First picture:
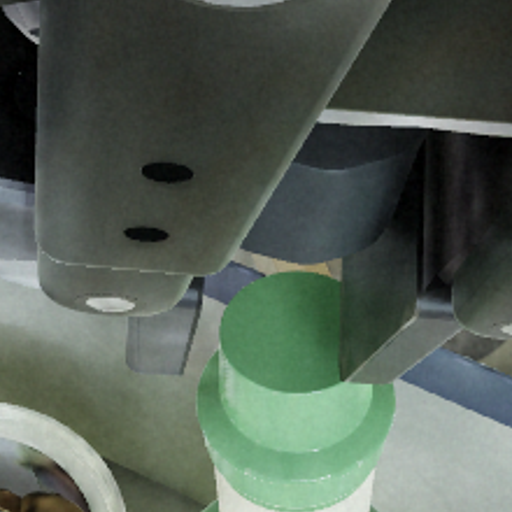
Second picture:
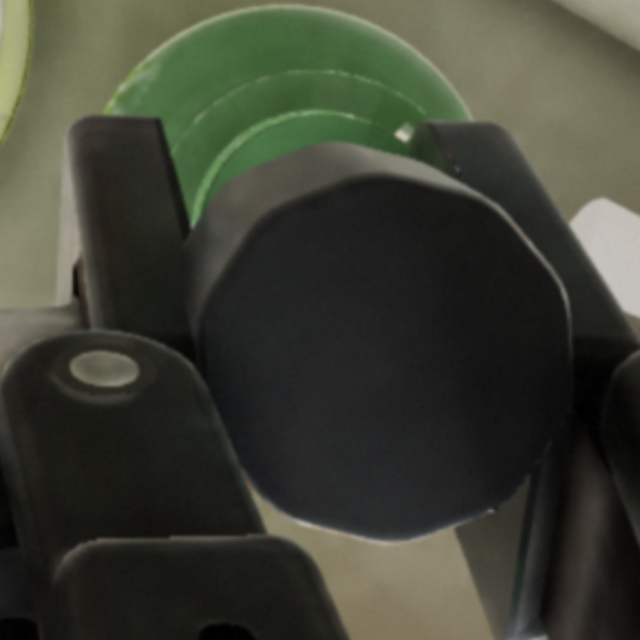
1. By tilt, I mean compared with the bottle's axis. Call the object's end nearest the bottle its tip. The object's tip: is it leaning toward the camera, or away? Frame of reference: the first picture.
away
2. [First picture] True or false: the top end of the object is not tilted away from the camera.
True
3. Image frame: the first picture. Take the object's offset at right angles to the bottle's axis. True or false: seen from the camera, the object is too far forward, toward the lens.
True
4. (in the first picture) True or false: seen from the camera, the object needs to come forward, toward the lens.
False
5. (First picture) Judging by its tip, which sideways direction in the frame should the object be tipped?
Right
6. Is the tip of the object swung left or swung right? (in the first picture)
It's swung left.
